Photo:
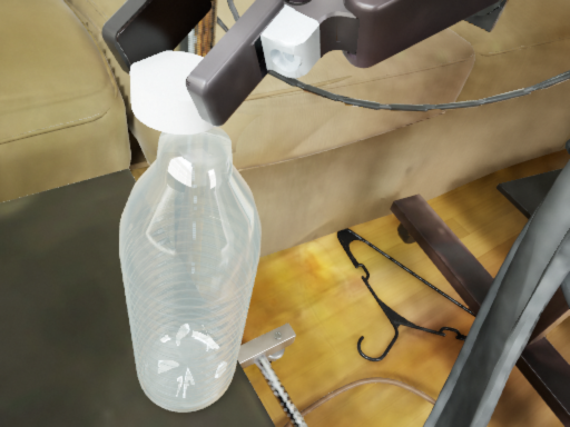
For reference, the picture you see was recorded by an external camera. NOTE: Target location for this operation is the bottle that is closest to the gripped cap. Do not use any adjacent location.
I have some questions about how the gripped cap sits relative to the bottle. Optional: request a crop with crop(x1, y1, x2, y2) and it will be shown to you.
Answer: crop(90, 0, 280, 190)
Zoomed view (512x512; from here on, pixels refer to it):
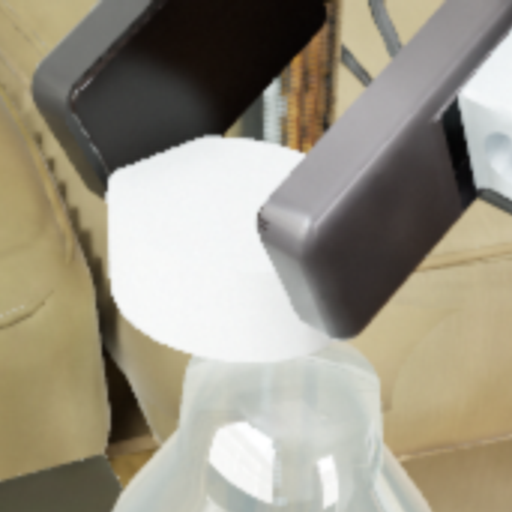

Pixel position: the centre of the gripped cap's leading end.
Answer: (237, 288)

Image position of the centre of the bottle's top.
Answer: (284, 382)

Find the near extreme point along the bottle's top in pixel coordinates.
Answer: (283, 448)

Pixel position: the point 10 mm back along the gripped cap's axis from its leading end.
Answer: (240, 216)

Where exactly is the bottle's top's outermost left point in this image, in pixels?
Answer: (183, 376)

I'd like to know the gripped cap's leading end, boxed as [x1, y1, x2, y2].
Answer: [111, 224, 357, 362]

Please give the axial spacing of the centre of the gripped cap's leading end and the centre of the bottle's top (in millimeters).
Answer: 13.0 mm

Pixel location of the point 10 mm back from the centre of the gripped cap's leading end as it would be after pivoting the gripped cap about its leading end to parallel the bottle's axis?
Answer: (238, 217)

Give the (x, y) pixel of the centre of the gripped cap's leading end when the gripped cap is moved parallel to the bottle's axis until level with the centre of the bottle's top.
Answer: (237, 371)

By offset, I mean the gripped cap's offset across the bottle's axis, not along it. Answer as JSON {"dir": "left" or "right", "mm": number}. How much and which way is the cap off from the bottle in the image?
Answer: {"dir": "left", "mm": 6.0}

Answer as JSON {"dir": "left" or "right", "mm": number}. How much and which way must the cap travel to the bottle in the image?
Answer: {"dir": "right", "mm": 6.0}

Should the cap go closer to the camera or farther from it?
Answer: Closer

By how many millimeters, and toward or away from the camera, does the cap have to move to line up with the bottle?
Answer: 1.6 mm toward the camera.
